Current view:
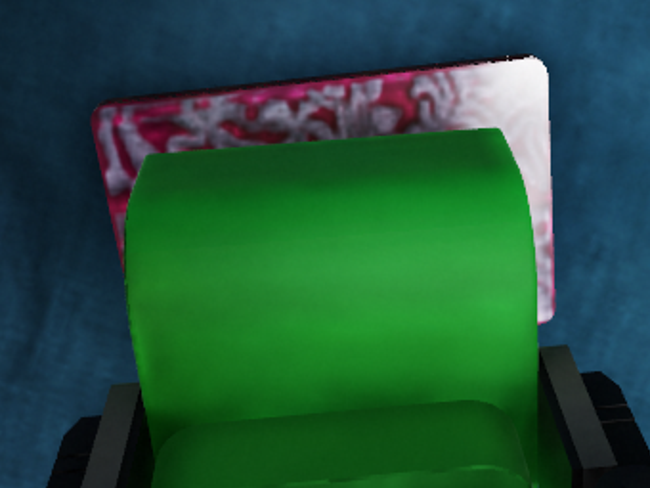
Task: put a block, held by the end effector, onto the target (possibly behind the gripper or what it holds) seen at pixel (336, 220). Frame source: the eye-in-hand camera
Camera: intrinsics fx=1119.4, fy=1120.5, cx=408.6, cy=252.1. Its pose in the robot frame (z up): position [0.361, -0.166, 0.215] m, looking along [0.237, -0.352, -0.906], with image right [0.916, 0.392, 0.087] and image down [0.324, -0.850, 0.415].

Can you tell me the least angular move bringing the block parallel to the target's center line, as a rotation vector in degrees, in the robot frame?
[-1, 0, 0]
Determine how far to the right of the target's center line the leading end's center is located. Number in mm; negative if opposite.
-0.6
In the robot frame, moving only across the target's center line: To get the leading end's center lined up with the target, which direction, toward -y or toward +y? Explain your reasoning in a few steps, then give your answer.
Move to the right ≈ 0.6 mm, along [0.90, 0.43, 0.00]
Move away from the viewer ≈ -6.7 mm, along [0.43, -0.90, 0.00]
y: 0.6 × 0.43 + -6.7 × -0.9 = 6.3 mm
Final answer: +y
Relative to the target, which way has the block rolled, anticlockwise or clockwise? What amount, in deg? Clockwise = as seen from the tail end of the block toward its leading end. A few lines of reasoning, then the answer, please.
Across its leading end, its midline runs from x=169, y=308 to x=504, y=279
Matched to the target, that would run from x=169, y=312 to x=504, y=275
So it's rolled about 2° clockwise
Final answer: 2° clockwise
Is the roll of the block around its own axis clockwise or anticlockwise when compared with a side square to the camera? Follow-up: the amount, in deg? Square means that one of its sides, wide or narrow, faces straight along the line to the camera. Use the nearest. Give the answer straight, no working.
2° anticlockwise
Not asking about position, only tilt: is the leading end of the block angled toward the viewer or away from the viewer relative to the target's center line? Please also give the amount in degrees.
1° toward
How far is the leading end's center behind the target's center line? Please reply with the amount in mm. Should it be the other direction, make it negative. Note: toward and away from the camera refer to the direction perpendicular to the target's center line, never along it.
6.7
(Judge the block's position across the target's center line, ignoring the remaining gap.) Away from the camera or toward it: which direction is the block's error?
Away from the camera.
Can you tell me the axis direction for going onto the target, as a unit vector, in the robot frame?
[0.00, 0.00, -1.00]
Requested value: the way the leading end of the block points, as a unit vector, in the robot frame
[0.00, 0.02, -1.00]
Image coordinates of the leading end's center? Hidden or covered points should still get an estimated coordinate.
x=338, y=293
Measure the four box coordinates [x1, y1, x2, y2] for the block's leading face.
[143, 125, 506, 444]
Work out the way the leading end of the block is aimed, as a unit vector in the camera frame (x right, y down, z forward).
[-0.08, -0.43, 0.90]
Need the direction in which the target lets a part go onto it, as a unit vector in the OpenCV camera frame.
[-0.09, -0.42, 0.91]
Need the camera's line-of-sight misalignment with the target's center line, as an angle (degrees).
23
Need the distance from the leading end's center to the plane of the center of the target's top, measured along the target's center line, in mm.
19.3
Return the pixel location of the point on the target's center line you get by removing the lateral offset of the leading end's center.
x=339, y=261
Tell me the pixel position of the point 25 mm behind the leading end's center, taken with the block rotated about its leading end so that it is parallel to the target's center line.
x=342, y=360
